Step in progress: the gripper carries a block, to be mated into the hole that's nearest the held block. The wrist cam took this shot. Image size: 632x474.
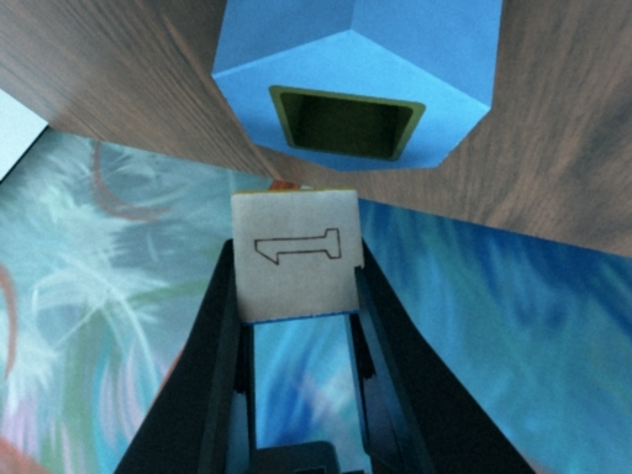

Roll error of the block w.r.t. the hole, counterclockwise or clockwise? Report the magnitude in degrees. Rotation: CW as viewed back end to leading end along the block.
clockwise, 14 deg
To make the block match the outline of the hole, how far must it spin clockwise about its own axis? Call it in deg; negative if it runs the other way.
-14
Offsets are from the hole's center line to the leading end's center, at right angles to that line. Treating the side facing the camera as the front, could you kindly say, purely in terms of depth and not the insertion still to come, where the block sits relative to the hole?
Behind it
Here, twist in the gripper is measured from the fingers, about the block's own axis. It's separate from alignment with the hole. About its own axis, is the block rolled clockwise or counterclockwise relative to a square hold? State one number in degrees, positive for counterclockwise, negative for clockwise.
-7
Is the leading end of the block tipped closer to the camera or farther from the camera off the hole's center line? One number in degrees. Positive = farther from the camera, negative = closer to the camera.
-1
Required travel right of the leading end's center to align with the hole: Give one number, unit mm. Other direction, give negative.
11.5
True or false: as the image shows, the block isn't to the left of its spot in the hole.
False
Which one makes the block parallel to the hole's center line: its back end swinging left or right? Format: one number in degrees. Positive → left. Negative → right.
14
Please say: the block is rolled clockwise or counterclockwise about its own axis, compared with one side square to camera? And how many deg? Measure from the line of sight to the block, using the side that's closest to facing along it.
clockwise, 7 deg
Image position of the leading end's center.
(289, 201)
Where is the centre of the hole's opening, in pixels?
(343, 130)
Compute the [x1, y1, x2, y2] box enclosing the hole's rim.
[278, 91, 415, 158]
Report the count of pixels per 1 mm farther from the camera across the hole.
1.7
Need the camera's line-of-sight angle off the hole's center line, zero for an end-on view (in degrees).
65 deg
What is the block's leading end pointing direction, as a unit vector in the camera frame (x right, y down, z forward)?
[-0.08, -0.99, 0.09]
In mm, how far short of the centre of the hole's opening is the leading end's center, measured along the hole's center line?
21.0 mm
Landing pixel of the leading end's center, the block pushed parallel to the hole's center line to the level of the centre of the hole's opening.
(302, 131)
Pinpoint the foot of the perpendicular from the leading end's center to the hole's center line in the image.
(332, 204)
